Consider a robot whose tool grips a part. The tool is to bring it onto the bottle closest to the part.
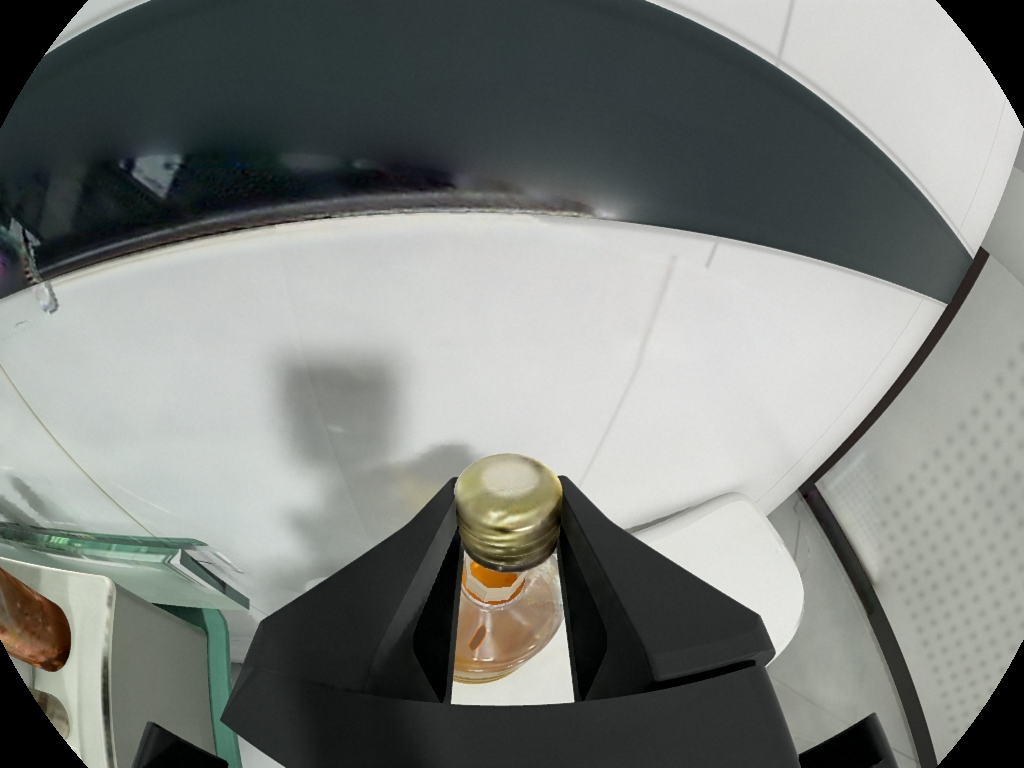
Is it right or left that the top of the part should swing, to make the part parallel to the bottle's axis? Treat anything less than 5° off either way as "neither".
right

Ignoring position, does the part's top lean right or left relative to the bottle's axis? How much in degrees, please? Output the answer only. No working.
10° left

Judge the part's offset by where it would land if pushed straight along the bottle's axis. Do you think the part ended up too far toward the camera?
Yes

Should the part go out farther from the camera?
Yes

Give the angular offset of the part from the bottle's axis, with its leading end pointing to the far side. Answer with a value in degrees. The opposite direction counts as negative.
-9

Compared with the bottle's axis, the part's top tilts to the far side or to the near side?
far side

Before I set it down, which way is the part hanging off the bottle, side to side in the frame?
Right

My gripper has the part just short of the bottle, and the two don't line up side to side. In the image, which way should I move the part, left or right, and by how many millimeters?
Left, 0.8 mm
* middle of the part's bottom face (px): (509, 530)
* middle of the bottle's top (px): (496, 563)
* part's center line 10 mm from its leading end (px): (509, 509)
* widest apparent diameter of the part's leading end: 100 px
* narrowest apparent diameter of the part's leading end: 80 px
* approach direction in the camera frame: [-0.14, 0.71, 0.69]
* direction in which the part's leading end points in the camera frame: [-0.01, 0.83, 0.55]
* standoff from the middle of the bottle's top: 34.1 mm
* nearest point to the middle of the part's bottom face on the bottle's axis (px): (508, 525)
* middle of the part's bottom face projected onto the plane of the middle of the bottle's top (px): (497, 567)
